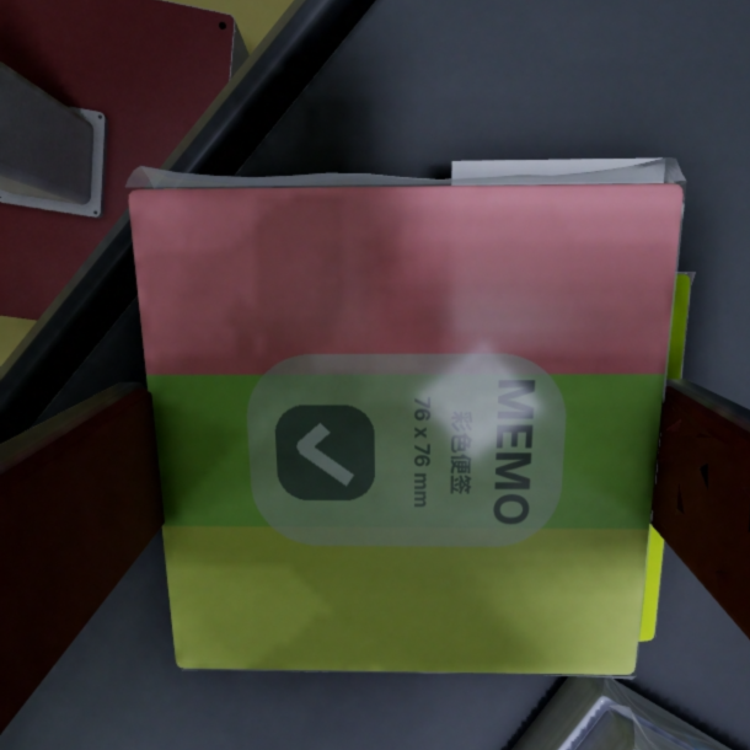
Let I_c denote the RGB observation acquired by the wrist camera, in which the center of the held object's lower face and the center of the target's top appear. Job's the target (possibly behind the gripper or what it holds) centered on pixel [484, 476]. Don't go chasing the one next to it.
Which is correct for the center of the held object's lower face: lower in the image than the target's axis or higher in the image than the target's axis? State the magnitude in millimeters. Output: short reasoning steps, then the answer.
Leading end at (406, 437), target at (484, 476)
Gap along the axis ≈ 6.5 mm
Pushed straight on, it lands at (402, 428)
Its miss has a component of 51.3 px toward the top of the picture
Scale that way ≈ 5.03 px/mm
Offset = 51.3 / 5.03 = 10.2 mm
Answer: Higher, 10.2 mm
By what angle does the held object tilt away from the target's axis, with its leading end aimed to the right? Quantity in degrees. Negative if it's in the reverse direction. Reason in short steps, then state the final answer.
Leading end at (406, 437)
10 mm back along its center line: (406, 457)
If it were straight, that would be at (414, 456)
The difference has a component of 7.5 px to the left
At about 6.47 px/mm, that's 7.5 / 6.47 = 1.2 mm
Its rear end leans asin(1.2 / 10) = 7° that way, so its leading end points to the right
Answer: 7
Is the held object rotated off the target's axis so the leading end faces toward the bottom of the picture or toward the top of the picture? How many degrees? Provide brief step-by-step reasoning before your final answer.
Leading end at (406, 437)
10 mm back along its center line: (406, 457)
If it were straight, that would be at (414, 456)
The difference has a component of 0.9 px toward the bottom of the picture
At about 6.25 px/mm, that's 0.9 / 6.25 = 0.1 mm
Its rear end leans asin(0.1 / 10) = 1° that way, so its leading end points toward the top of the picture
Answer: Up, 1°
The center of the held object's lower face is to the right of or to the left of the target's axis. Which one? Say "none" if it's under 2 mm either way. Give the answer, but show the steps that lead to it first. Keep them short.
Leading end at (406, 437), target at (484, 476)
Gap along the axis ≈ 6.5 mm
Pushed straight on, it lands at (402, 428)
Its miss has a component of 83.2 px to the left
Scale that way ≈ 5.17 px/mm
Offset = 83.2 / 5.17 = 16.1 mm
Answer: Left
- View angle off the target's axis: 26°
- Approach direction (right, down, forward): [-0.09, -0.17, 0.98]
